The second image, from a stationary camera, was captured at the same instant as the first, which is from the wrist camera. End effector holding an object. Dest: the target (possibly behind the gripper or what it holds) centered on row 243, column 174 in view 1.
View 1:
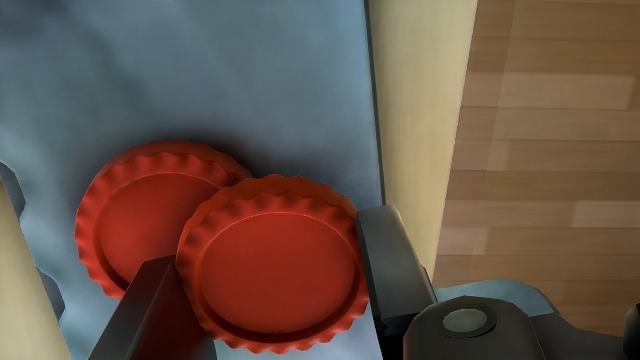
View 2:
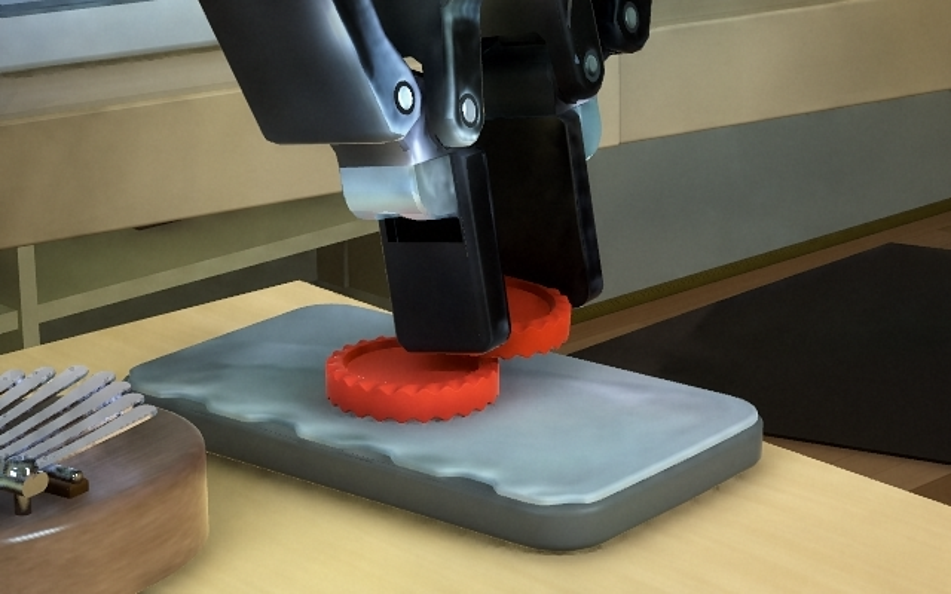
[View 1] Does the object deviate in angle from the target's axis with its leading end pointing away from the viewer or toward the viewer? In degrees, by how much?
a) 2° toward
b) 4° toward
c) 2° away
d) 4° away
b

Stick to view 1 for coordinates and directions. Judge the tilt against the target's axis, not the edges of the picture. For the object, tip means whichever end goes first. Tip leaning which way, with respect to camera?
Toward the camera.
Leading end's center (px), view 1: [276, 257]
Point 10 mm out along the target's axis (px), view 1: [164, 278]
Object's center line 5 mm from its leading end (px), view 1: [277, 276]
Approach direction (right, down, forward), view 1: [-0.07, -0.44, 0.90]
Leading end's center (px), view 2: [484, 330]
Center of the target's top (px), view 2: [412, 360]
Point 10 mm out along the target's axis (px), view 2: [411, 308]
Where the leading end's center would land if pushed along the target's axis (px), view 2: [484, 341]
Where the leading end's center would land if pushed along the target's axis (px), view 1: [276, 249]
